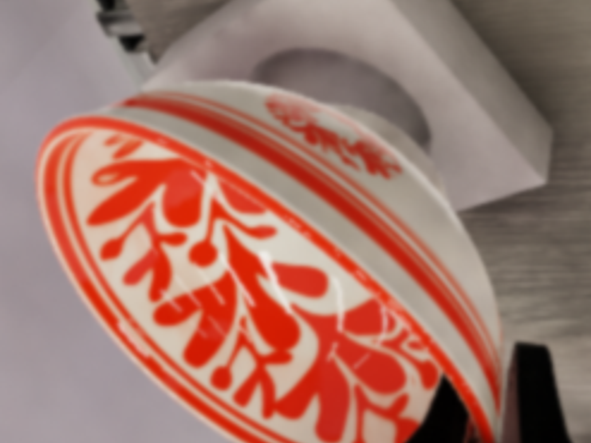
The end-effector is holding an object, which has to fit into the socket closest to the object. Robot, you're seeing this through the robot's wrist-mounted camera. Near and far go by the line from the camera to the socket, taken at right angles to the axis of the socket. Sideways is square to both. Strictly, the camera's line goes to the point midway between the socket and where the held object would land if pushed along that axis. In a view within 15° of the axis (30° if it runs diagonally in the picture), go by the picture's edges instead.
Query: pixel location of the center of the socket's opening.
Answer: (334, 126)
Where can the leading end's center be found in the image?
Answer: (365, 181)
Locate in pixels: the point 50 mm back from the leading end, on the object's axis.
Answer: (256, 320)
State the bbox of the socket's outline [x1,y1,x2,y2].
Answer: [243, 47, 431, 191]
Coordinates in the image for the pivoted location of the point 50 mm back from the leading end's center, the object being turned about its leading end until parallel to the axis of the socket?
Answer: (306, 352)
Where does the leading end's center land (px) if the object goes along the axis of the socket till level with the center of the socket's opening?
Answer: (376, 150)
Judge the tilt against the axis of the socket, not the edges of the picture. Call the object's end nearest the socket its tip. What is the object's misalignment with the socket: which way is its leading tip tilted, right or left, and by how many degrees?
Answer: Right, 14 degrees
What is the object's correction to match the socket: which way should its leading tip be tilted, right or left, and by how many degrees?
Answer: Left, 14 degrees
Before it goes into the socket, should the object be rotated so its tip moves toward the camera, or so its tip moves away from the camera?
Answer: It should be rotated so its tip moves toward the camera.
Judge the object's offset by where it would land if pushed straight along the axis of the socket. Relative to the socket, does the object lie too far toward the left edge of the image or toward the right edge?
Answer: It lies too far toward the right edge.
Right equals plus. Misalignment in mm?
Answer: 13.0 mm
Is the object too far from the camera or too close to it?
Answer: Too far from the camera, by 2.3 mm.
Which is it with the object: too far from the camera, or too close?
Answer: Too far from the camera, 2.3 mm.
